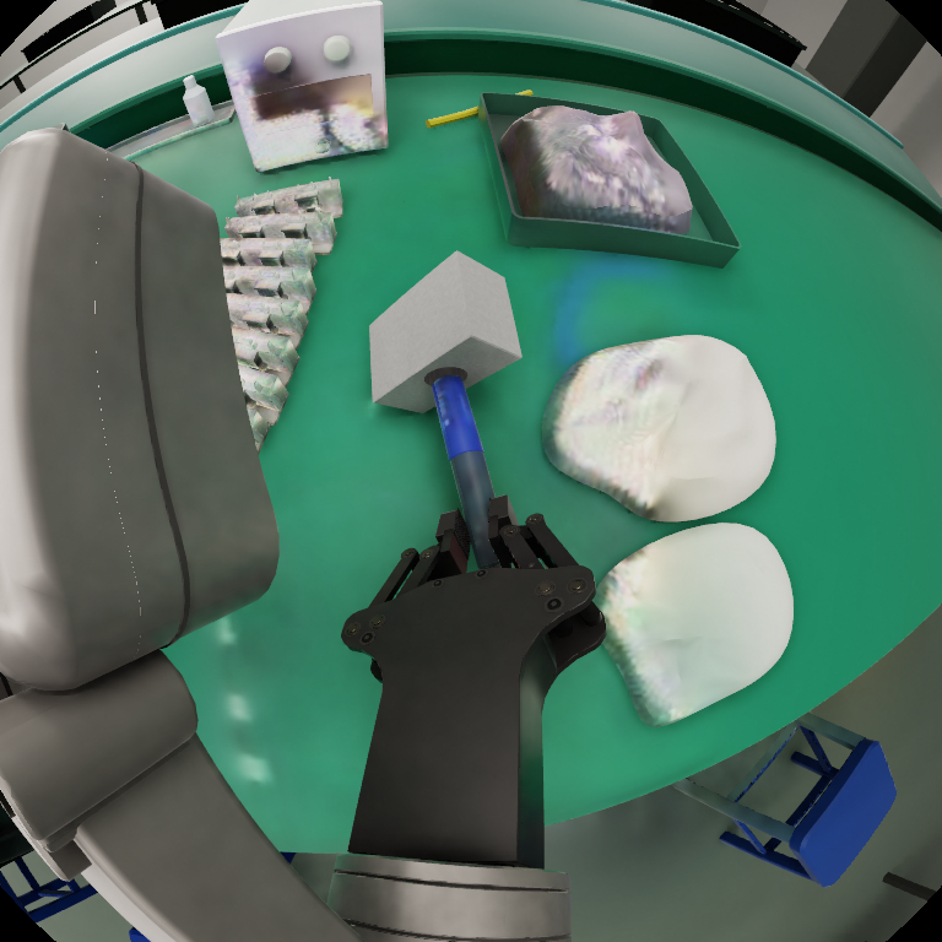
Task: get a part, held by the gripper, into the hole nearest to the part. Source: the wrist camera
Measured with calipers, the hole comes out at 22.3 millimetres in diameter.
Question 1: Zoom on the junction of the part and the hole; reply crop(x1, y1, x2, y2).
crop(390, 320, 530, 460)
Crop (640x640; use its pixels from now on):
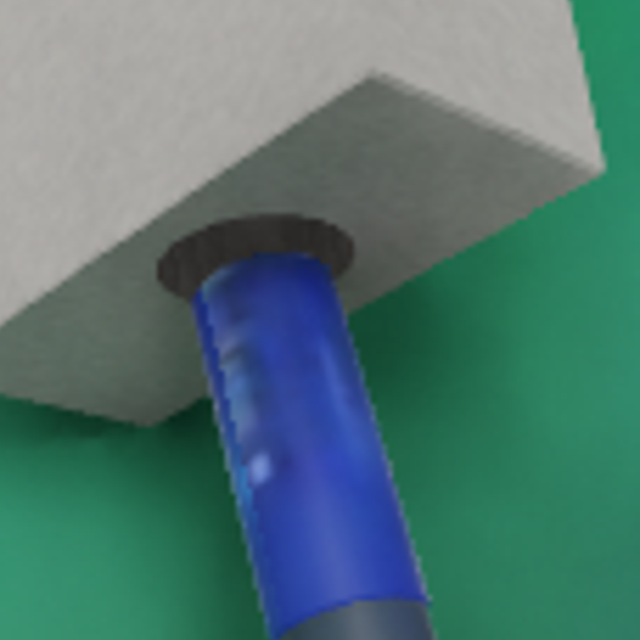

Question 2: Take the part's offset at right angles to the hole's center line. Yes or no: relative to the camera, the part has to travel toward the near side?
Yes

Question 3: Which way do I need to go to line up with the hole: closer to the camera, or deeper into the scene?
Closer to the camera.

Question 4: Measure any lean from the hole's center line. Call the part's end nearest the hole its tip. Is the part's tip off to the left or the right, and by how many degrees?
The left, 7°

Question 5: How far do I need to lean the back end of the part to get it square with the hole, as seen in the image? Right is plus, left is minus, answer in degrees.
-7°
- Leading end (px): (260, 284)
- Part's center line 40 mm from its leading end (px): (346, 607)
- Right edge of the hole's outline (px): (356, 250)
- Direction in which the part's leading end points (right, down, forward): [-0.25, -0.93, 0.27]
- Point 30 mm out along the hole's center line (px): (287, 510)
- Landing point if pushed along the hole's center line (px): (258, 275)
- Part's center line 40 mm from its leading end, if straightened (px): (302, 618)
